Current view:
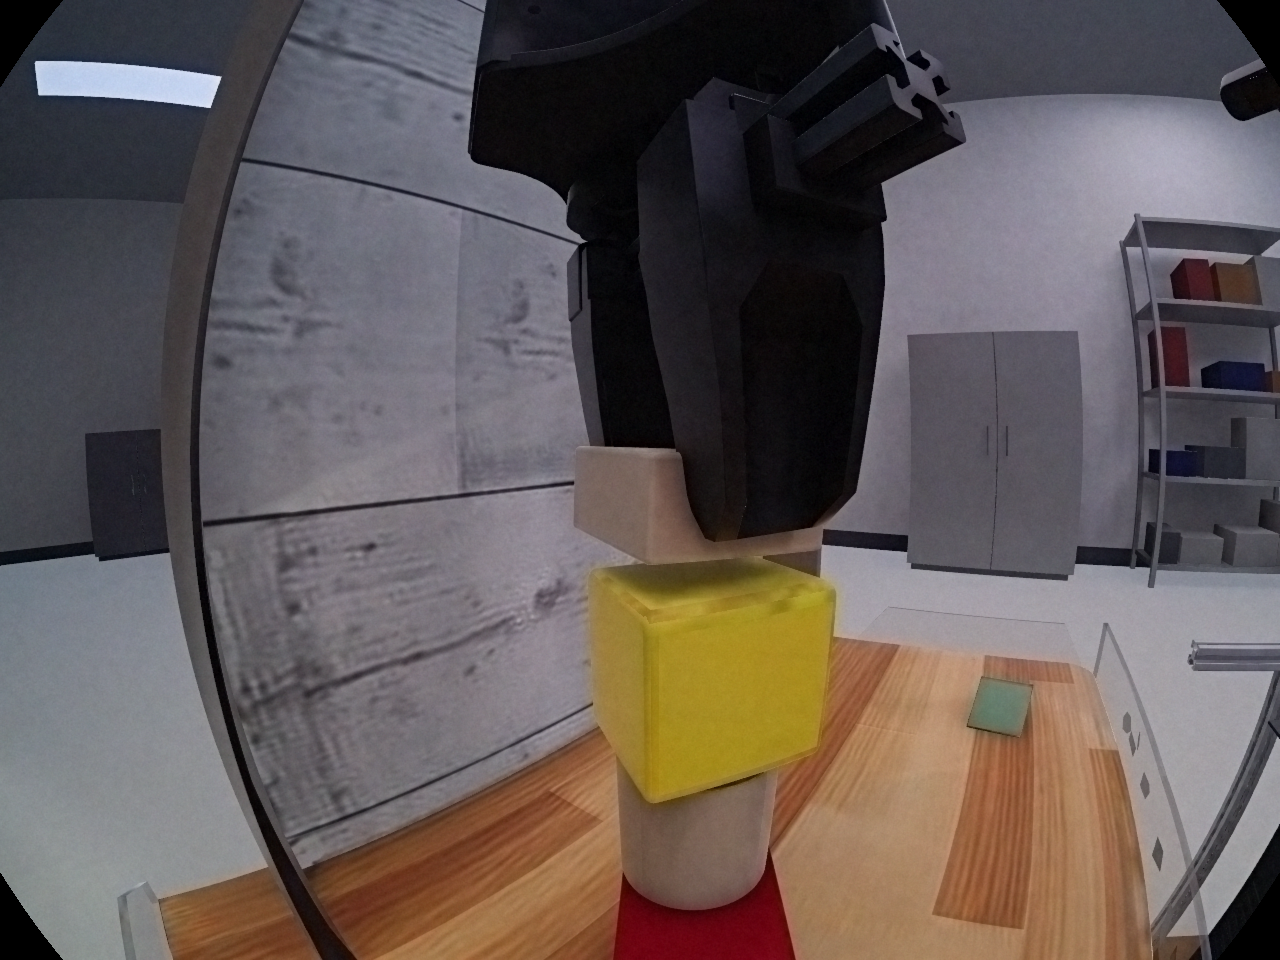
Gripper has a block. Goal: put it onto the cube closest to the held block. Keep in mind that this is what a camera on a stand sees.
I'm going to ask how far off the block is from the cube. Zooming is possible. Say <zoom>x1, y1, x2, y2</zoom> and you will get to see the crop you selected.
<zoom>480, 330, 960, 810</zoom>
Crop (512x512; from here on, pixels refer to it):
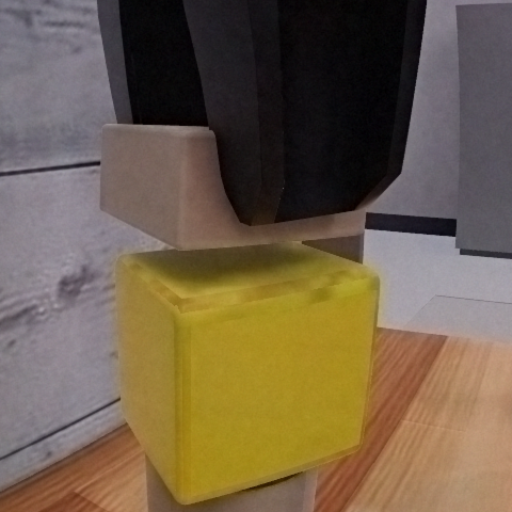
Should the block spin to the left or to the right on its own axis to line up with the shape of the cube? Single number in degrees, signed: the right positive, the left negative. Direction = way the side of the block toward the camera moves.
-5
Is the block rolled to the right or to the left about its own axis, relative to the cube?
Right
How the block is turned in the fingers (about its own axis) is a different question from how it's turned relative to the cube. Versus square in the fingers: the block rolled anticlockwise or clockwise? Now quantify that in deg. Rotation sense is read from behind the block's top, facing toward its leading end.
6 degrees anticlockwise
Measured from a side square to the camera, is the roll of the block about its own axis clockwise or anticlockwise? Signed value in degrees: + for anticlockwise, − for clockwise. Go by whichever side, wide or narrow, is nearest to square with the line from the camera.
31
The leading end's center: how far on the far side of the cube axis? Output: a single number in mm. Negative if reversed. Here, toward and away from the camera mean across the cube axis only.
4
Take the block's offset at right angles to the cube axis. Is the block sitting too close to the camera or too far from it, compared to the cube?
Too far
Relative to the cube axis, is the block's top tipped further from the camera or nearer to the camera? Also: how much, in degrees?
1 degree further
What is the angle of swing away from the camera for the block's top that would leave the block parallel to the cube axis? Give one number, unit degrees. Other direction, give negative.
-1
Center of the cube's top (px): (240, 259)
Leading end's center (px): (224, 224)
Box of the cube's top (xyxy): [115, 231, 384, 304]
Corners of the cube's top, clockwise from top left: (115, 248), (279, 231), (384, 268), (177, 304)
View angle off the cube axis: 75 degrees
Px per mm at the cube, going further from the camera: 1.8
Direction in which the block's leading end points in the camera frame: [-0.04, 1.00, 0.06]
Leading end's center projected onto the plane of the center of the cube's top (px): (224, 252)
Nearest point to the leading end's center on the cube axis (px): (240, 229)
